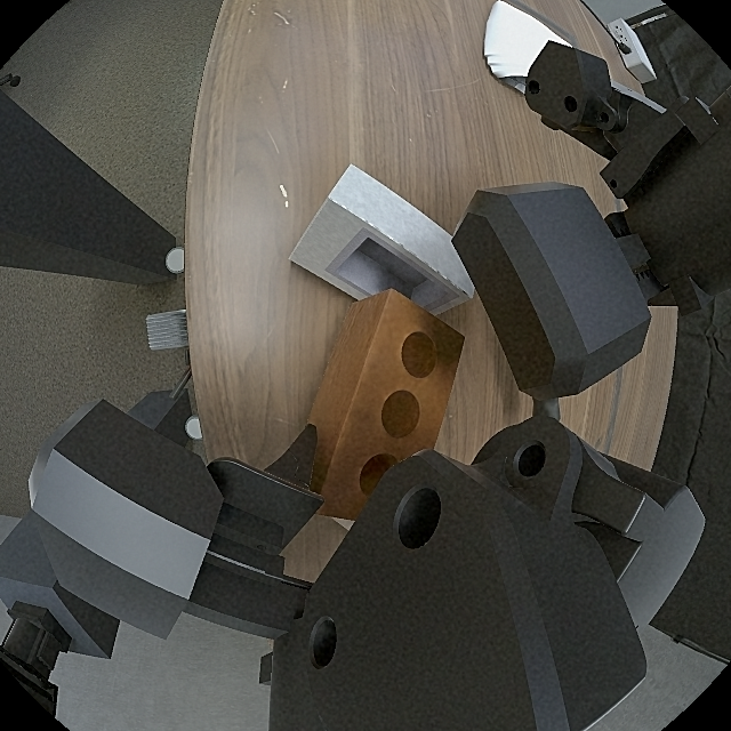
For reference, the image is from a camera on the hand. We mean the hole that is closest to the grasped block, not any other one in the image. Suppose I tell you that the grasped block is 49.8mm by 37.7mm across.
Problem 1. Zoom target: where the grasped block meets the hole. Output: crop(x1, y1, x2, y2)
crop(290, 240, 690, 640)
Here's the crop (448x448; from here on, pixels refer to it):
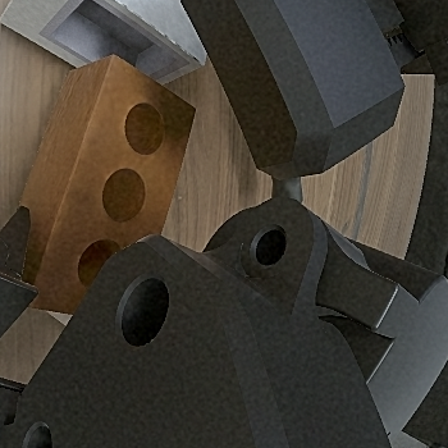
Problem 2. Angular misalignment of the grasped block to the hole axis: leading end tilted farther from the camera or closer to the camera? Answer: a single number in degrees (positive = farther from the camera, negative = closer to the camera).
-9
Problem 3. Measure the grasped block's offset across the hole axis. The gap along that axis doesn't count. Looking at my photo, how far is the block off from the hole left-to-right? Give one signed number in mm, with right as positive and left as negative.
+15 mm
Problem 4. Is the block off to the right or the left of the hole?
It's off to the right.
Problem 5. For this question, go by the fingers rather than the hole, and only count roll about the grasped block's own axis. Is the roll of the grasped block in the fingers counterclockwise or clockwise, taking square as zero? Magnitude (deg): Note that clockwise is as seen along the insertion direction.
10 degrees clockwise
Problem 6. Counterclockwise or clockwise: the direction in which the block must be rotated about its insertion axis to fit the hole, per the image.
counterclockwise
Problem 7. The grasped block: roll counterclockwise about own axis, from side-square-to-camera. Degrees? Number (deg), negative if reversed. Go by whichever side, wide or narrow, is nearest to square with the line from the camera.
-33
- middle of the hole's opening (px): [111, 46]
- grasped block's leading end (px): [131, 88]
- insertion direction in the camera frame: [0.31, -0.88, 0.36]
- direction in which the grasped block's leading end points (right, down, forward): [0.32, -0.92, 0.21]
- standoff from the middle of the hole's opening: 19 mm
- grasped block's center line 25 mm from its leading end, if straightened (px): [116, 136]
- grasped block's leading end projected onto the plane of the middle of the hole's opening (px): [141, 56]
